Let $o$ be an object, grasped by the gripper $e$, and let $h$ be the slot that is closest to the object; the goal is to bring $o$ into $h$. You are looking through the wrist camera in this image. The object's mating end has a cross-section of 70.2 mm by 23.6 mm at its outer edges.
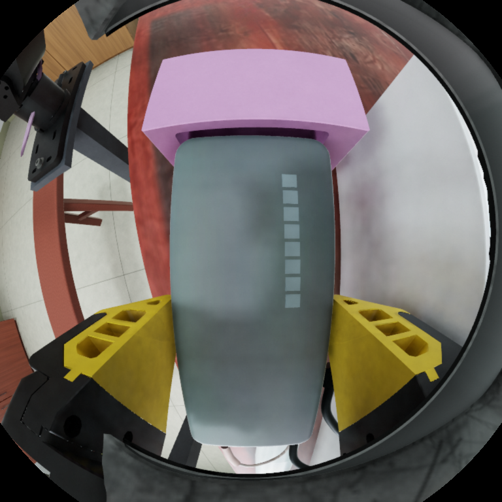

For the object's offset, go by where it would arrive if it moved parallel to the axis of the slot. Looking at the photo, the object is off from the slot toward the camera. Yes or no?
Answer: No
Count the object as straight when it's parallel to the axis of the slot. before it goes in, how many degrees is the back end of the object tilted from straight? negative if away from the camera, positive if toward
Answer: -2°
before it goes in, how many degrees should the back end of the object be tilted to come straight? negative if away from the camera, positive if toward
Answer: +2°
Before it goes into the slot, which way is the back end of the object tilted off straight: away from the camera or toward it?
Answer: The back end is tilted 2° away from the camera.
